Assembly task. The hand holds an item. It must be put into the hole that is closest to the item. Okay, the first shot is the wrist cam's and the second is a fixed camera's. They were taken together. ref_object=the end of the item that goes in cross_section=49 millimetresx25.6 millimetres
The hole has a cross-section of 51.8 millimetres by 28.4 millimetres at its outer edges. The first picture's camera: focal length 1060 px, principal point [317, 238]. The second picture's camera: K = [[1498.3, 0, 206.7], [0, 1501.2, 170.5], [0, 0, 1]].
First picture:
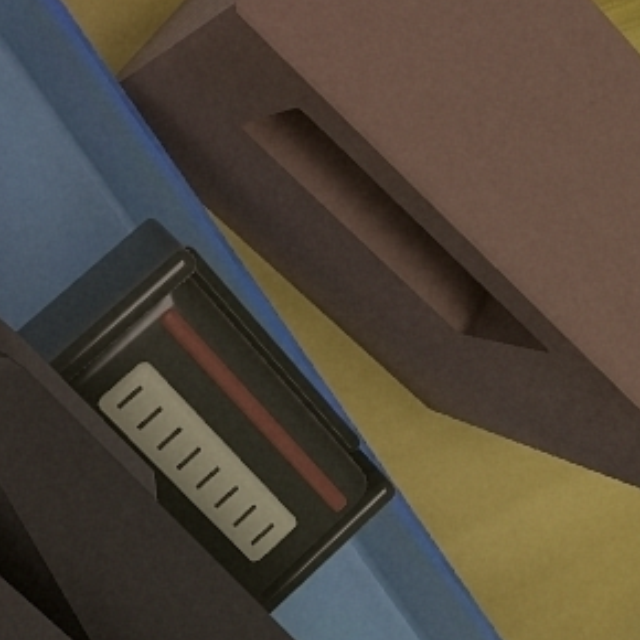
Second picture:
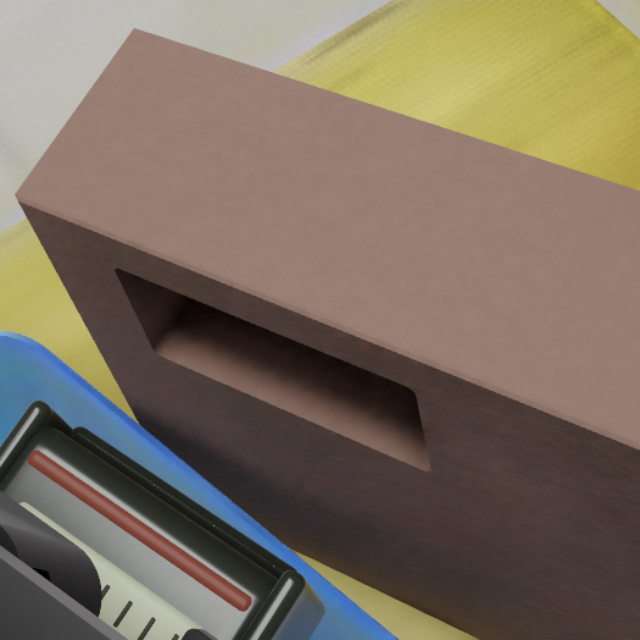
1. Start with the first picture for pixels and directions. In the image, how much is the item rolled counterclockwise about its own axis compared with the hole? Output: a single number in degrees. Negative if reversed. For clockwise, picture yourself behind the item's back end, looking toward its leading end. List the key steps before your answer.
Across its leading end, its midline runs from [174, 225] to [373, 454]
Matched to the hole, that would run from [171, 223] to [379, 460]
So it's rolled about 6° clockwise
=> -6

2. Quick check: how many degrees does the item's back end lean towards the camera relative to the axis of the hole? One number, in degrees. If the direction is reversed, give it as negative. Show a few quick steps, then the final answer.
If it were straight, the item would be seen about 83° from end-on
It's seen about 89° from end-on
Its back end leans 89 - 83 = 6° away from the camera, so its leading end points towards the camera
=> -6

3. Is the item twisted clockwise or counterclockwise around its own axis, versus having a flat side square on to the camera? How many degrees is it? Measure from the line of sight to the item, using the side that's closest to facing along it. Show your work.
Across its leading end, its midline runs from [174, 225] to [373, 454]
Square to the camera, that would run from [170, 223] to [390, 470]
So it's rolled about 24° clockwise
=> clockwise, 24°

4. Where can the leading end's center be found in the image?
[279, 346]

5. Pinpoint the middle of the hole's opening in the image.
[389, 234]

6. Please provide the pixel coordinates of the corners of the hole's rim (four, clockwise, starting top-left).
[238, 124], [298, 106], [552, 353], [459, 333]

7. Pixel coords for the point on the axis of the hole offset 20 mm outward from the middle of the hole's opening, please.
[306, 338]

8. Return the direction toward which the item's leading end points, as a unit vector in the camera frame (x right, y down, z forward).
[0.74, -0.66, 0.12]

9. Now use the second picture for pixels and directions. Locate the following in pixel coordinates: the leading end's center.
[187, 496]

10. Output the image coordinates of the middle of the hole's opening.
[272, 370]

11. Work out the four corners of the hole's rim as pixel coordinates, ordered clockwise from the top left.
[112, 265], [414, 389], [432, 474], [155, 353]

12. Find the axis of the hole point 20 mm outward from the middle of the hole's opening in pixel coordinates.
[208, 479]

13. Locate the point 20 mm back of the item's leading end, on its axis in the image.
[109, 611]

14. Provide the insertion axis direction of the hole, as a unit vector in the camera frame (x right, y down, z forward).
[0.50, -0.76, 0.42]

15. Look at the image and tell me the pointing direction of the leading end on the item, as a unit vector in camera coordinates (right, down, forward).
[0.56, -0.79, 0.25]

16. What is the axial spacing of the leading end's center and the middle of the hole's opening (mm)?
23.4 mm

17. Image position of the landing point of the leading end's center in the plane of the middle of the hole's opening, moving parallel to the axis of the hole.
[262, 369]

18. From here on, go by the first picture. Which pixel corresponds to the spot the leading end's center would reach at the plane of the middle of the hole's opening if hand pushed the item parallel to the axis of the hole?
[376, 225]

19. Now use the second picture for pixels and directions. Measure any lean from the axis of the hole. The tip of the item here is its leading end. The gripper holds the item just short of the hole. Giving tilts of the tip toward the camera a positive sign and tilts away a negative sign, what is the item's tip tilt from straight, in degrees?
+10°

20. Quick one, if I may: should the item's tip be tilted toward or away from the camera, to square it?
Away
